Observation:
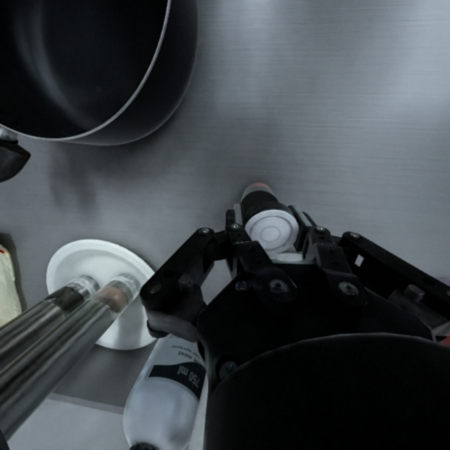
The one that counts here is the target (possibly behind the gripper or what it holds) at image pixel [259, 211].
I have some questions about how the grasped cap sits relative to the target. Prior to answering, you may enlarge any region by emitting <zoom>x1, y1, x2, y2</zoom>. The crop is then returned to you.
<zoom>200, 160, 310, 270</zoom>
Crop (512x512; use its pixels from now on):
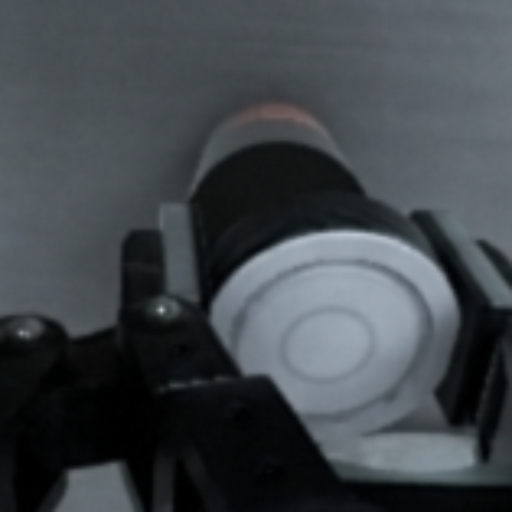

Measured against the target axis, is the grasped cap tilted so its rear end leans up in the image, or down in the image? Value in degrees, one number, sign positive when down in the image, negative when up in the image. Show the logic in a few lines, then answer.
Leading end at (313, 299)
10 mm back along its center line: (324, 335)
If it were straight, that would be at (318, 318)
The difference has a component of 17.8 px down in the image
At about 6.09 px/mm, that's 17.8 / 6.09 = 2.9 mm
Its rear end leans asin(2.9 / 10) = 17° that way, so its leading end points up in the image
Answer: 17

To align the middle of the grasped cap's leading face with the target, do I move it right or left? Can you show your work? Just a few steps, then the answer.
Leading end at (313, 299), target at (276, 237)
Gap along the axis ≈ 41.4 mm
Pushed straight on, it lands at (300, 240)
Its miss has a component of 24.4 px right
Scale that way ≈ 4.85 px/mm
Offset = 24.4 / 4.85 = 5.0 mm
Answer: left
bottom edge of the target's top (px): (271, 329)
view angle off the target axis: 14 degrees
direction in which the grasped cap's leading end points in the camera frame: [0.01, -0.57, 0.82]
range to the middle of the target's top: 19.5 cm
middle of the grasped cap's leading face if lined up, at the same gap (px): (283, 295)
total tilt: 18 degrees
